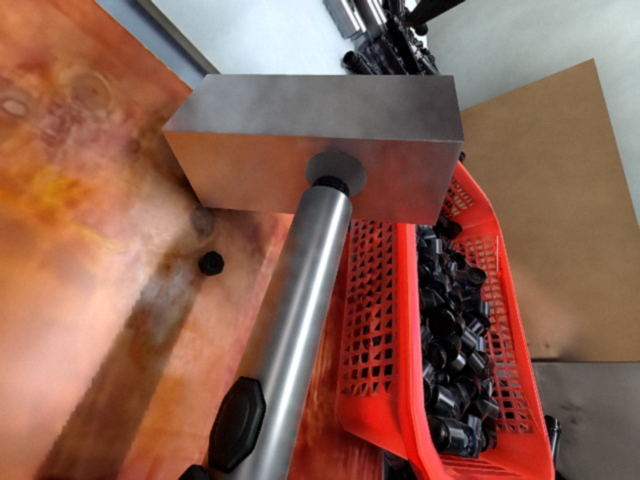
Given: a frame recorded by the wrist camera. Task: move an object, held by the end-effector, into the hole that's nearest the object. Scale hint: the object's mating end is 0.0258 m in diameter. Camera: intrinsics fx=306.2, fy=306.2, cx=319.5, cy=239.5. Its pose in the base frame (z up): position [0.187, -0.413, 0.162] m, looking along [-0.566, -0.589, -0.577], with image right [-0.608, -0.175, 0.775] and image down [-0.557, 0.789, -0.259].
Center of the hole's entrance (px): [335, 176]
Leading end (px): [331, 187]
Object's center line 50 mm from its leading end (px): [305, 273]
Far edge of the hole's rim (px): [330, 197]
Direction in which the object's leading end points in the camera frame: [0.24, -0.81, 0.53]
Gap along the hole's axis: 3.0 mm
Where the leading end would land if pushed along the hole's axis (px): [332, 183]

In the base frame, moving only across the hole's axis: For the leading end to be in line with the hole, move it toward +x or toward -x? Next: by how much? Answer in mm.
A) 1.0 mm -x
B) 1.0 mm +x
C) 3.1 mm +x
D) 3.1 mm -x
C

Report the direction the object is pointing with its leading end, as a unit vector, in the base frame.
[0.00, -1.00, 0.09]

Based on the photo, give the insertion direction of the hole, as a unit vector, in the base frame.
[0.00, -1.00, 0.00]

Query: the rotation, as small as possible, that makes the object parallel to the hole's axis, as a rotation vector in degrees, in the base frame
[5, 0, 0]

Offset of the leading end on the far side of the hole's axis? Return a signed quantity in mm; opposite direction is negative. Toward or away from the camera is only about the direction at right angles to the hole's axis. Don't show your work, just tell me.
5.1

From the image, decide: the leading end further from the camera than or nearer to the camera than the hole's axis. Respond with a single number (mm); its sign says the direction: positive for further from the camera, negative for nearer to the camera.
5.1

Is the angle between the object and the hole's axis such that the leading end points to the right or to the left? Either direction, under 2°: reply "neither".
Right

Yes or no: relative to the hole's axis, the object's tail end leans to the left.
Yes

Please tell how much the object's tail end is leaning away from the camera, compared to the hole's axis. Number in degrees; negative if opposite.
4

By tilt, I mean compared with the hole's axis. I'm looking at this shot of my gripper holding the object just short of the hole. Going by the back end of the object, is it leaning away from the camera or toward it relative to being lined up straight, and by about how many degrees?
Away from the camera, 4°

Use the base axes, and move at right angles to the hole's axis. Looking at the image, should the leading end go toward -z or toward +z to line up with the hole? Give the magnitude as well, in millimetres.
+z, 4.1 mm
